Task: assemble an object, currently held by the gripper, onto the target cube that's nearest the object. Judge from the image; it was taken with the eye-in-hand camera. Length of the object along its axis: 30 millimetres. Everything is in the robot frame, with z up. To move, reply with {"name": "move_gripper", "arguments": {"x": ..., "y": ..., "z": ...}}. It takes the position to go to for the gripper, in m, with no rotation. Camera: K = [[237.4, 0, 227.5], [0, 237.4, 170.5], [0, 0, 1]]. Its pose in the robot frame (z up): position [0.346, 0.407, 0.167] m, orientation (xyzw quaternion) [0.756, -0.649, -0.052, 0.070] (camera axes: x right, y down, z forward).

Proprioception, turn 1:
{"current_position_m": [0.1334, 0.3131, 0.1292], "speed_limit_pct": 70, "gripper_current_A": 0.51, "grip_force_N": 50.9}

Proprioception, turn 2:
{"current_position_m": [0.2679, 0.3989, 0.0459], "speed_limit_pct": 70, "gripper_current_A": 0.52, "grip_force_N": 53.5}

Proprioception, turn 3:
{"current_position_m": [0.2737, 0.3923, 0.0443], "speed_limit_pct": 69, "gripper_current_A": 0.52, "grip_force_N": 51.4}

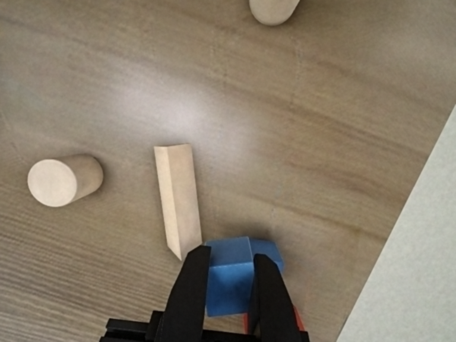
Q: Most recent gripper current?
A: 0.52 A

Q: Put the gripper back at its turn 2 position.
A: {"name": "move_gripper", "arguments": {"x": 0.2679, "y": 0.3989, "z": 0.0459}}

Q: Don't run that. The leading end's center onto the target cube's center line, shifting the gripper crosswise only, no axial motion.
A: {"name": "move_gripper", "arguments": {"x": 0.2611, "y": 0.3716, "z": 0.0443}}
